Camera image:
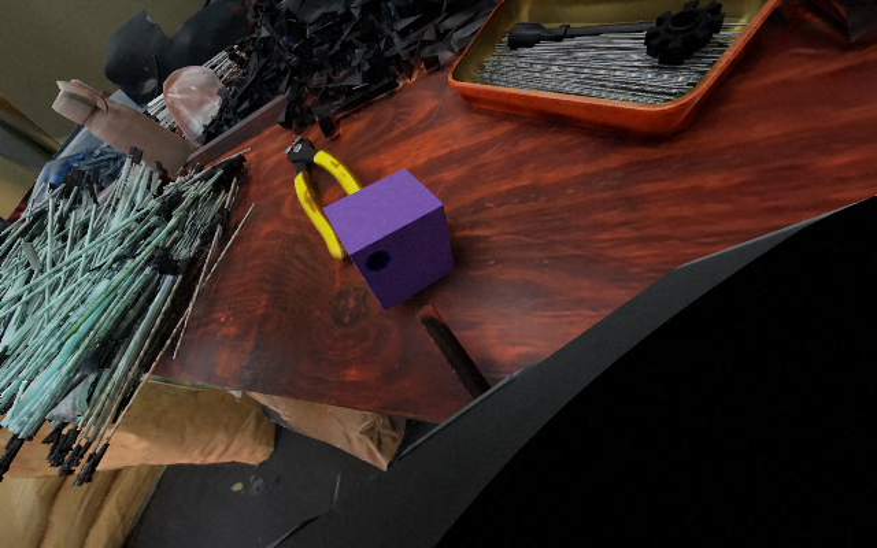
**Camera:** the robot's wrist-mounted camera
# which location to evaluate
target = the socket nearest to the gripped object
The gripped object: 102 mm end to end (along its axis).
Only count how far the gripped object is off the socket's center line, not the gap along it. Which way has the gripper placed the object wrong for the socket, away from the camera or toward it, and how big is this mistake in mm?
Away from the camera, 7 mm.
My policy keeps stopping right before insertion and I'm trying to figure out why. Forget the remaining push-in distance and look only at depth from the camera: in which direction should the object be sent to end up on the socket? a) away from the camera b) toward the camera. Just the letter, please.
b
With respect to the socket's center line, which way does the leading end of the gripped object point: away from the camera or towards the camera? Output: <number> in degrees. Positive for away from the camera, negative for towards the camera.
-15
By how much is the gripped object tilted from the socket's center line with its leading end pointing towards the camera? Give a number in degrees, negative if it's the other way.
15
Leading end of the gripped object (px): [423, 308]
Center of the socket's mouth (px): [378, 261]
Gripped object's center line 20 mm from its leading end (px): [453, 352]
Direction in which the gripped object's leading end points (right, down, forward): [-0.57, -0.75, 0.34]
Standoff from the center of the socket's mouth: 28 mm
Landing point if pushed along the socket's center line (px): [393, 265]
